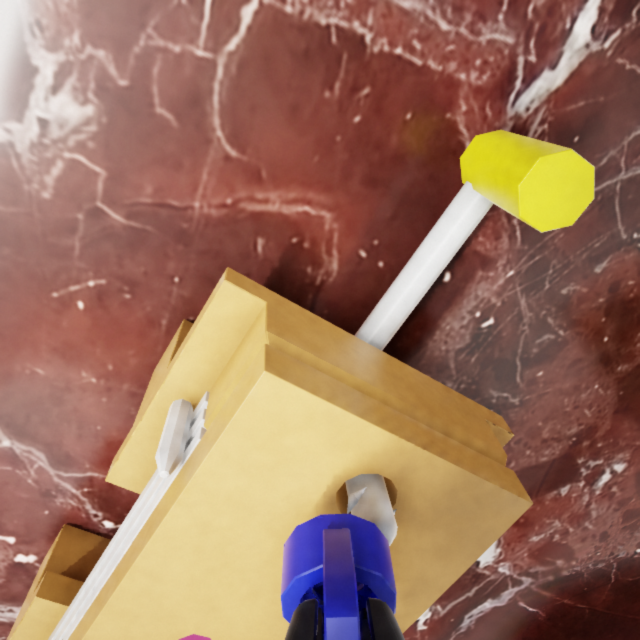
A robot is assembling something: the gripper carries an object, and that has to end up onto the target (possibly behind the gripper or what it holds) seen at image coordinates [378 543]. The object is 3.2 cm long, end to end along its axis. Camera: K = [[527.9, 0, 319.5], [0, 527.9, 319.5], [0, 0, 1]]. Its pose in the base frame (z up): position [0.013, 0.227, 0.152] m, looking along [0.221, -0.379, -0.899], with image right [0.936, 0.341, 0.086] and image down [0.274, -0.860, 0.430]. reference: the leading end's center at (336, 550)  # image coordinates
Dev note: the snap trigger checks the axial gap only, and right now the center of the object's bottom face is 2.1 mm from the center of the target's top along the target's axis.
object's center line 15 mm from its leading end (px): (339, 619)
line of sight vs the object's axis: 49°
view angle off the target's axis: 50°
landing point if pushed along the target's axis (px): (335, 542)
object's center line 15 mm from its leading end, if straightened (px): (345, 619)
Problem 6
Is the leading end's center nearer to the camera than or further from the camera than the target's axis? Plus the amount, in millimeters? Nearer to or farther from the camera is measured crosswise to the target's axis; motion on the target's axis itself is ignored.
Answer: nearer, 2.7 mm
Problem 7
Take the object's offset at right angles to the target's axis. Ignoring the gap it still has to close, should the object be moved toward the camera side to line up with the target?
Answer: No
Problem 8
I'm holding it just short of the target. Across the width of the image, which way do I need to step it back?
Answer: To the right.
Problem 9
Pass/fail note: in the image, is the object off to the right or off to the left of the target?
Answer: Off to the left
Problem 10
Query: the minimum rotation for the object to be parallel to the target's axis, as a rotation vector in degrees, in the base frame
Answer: [-1, 4, 0]
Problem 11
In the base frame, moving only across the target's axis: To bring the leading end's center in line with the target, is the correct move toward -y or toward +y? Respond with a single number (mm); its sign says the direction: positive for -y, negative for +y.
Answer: -2.0
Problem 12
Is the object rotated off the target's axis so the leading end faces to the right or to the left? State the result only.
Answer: right
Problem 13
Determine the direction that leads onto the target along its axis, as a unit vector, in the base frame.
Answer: [0.00, 0.00, -1.00]
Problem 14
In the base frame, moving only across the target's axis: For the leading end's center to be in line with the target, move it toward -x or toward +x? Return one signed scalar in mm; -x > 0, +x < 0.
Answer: -9.2
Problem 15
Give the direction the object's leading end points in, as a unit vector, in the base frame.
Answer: [0.07, 0.02, -1.00]
